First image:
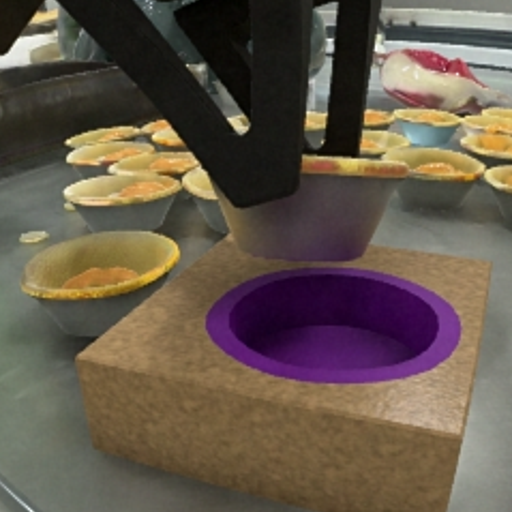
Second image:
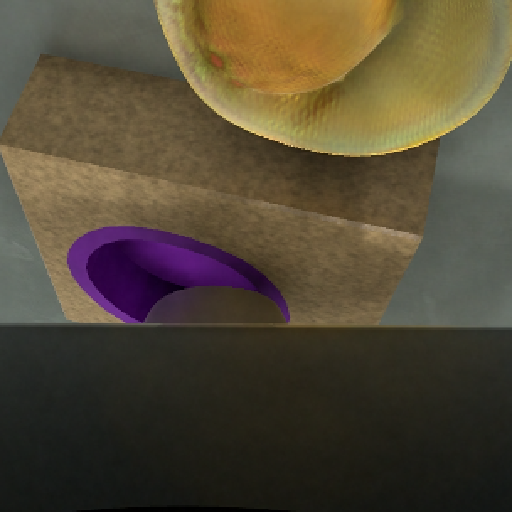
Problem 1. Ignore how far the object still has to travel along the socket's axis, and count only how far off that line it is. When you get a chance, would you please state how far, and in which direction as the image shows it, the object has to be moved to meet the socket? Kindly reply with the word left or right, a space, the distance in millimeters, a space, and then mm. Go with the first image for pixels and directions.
right 8.4 mm
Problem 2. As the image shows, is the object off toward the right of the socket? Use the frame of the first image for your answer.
No
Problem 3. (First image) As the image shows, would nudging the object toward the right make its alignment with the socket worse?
No
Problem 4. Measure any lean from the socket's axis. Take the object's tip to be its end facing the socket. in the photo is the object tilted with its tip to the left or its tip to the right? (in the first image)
left
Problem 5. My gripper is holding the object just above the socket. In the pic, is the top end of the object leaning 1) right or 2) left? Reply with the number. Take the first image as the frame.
1
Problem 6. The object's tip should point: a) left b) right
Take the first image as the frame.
b
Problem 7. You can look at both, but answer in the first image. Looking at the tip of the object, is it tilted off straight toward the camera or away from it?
Toward
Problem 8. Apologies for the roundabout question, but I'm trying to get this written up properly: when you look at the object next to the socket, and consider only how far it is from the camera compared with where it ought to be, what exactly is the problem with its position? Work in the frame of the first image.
It's too far from the camera
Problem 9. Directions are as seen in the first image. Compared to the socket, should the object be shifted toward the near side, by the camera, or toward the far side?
Toward the near side, 15.7 mm.
